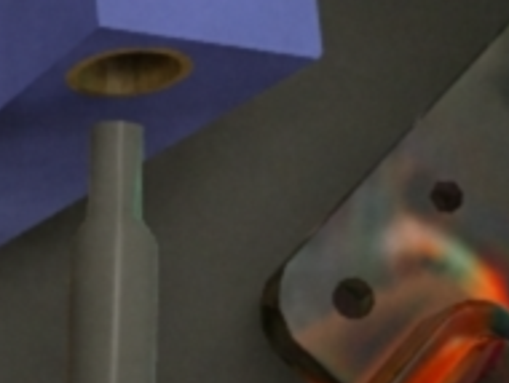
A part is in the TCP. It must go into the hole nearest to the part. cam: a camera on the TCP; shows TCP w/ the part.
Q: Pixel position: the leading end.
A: [116, 127]
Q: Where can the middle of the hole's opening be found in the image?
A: [129, 73]
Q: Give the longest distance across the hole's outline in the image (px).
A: 106 px
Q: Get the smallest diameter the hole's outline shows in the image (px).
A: 40 px
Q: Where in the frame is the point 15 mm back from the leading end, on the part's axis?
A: [113, 261]
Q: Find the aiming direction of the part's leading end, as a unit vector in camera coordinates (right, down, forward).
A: [0.02, -1.00, -0.01]
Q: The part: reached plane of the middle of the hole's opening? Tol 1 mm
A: No
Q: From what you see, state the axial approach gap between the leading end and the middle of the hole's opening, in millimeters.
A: 4.6 mm
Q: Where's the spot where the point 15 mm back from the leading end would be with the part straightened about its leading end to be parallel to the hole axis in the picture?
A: [129, 258]
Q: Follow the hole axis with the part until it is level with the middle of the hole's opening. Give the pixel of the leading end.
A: [112, 88]
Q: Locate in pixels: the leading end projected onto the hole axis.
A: [133, 114]
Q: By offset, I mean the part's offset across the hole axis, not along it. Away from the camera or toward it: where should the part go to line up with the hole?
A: Toward it
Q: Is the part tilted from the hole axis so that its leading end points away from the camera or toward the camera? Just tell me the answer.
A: Toward
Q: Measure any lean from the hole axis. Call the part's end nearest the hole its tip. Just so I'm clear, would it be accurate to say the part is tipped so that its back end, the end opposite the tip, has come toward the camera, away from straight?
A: No
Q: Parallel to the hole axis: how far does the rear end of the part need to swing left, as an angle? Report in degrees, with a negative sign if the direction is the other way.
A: -7
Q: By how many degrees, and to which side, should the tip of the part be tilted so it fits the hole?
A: 7° to the left
